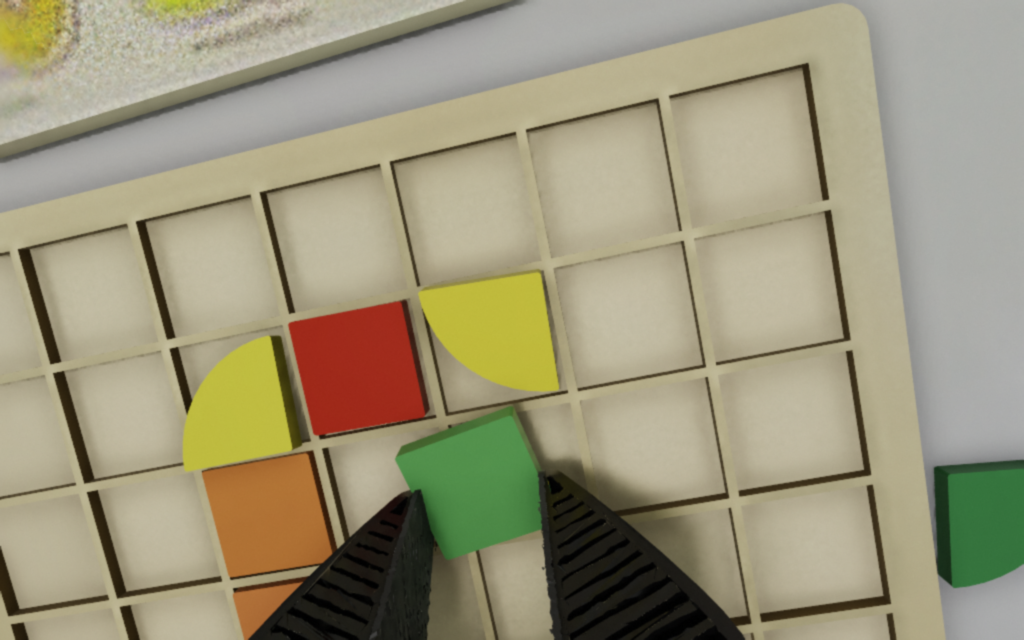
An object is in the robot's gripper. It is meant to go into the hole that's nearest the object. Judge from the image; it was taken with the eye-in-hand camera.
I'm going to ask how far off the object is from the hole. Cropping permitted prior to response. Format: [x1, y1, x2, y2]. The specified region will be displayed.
[310, 260, 690, 640]
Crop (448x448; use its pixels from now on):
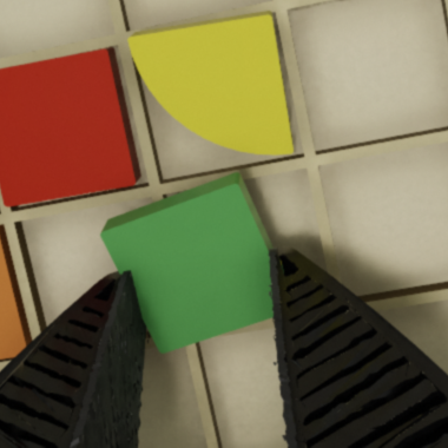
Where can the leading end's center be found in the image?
(200, 257)
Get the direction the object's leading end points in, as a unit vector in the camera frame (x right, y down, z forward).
[0.06, -0.26, 0.96]
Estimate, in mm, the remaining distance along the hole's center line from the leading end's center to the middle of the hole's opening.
6.3 mm
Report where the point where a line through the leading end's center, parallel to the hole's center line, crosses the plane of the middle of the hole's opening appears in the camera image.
(205, 245)
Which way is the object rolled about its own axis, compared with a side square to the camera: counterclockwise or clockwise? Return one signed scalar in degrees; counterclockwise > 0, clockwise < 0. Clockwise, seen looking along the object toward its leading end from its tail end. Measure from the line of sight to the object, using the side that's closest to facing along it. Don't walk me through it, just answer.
+34
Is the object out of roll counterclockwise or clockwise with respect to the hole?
Counterclockwise
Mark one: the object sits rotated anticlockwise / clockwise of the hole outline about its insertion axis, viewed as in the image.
anticlockwise
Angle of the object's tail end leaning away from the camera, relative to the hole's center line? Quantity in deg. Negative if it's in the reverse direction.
+8
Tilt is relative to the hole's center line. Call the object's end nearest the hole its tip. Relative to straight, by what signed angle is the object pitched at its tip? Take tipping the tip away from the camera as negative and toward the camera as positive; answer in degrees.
+8°
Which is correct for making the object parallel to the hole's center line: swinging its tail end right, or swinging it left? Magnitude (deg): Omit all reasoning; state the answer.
Left, 4 deg
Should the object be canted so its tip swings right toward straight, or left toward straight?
Right
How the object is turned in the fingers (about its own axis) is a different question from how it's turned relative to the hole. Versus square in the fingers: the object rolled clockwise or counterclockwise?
Counterclockwise
